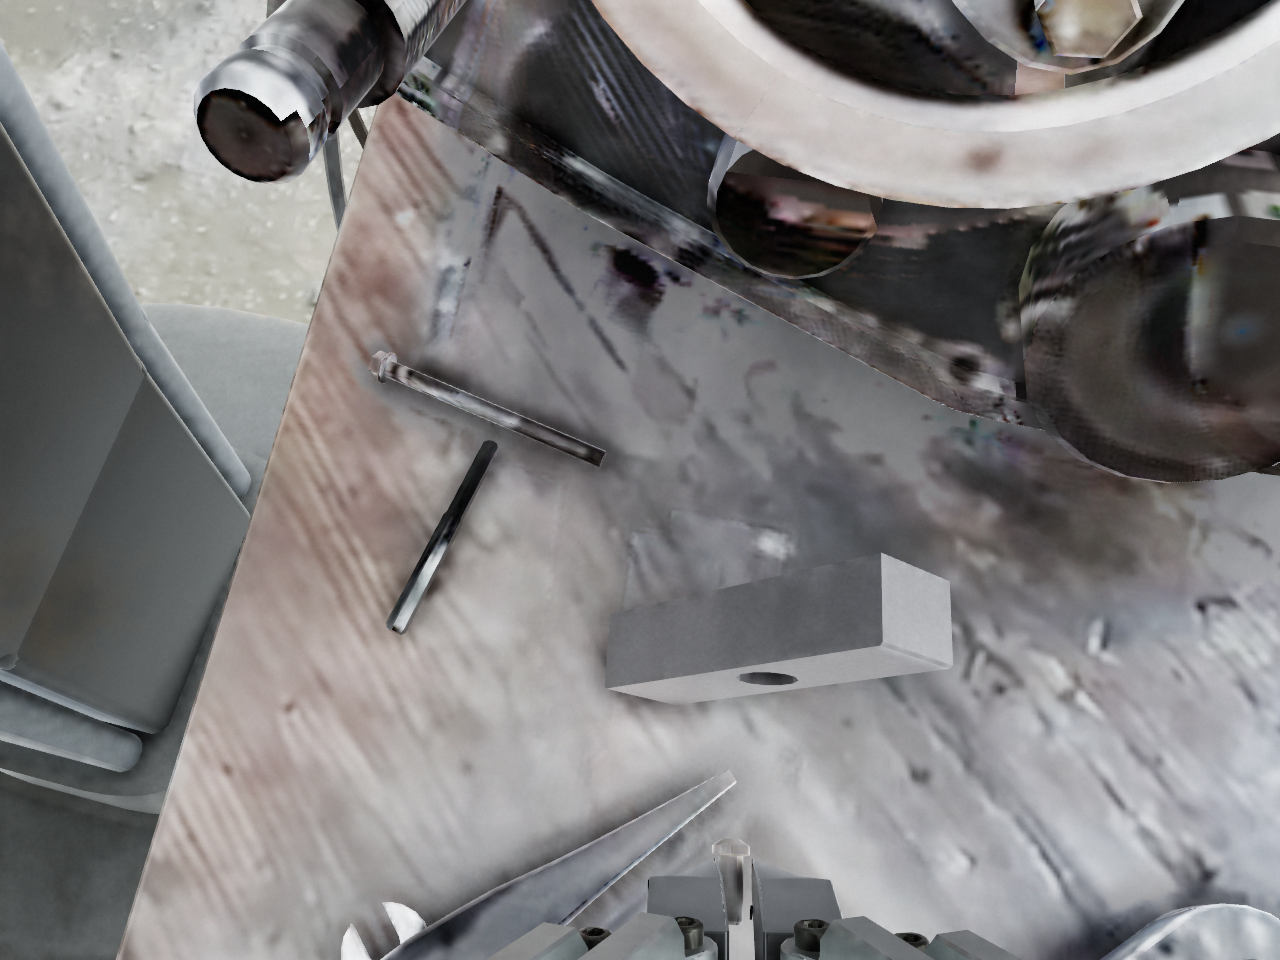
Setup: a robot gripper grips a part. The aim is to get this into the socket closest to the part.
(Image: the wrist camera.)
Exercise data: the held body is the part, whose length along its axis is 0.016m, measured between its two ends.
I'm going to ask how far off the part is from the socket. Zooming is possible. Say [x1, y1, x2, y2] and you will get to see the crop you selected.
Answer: [520, 510, 970, 960]
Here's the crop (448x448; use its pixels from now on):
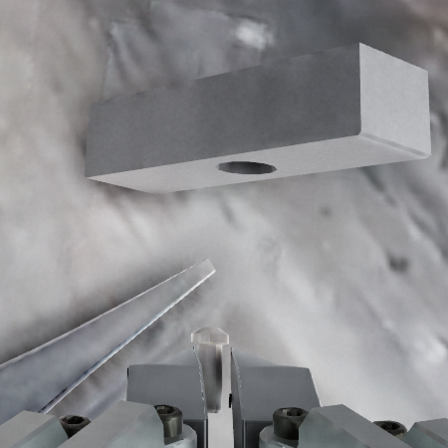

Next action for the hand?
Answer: Move the part 6.6 mm right and 2.7 mm away from the camera. Then push it straight in.

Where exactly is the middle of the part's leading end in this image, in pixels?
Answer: (209, 327)

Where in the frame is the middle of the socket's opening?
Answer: (246, 168)

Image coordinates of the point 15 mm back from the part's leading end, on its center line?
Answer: (209, 408)

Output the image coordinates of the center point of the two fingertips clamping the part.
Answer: (209, 361)

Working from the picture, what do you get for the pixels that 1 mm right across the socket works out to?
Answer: 4.7

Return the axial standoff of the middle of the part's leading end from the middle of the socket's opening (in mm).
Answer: 33.1 mm

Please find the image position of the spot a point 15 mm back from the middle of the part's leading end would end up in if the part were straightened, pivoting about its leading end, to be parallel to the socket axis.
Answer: (207, 407)

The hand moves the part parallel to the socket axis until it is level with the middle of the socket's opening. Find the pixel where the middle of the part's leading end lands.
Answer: (215, 164)

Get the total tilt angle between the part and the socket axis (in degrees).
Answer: 2°
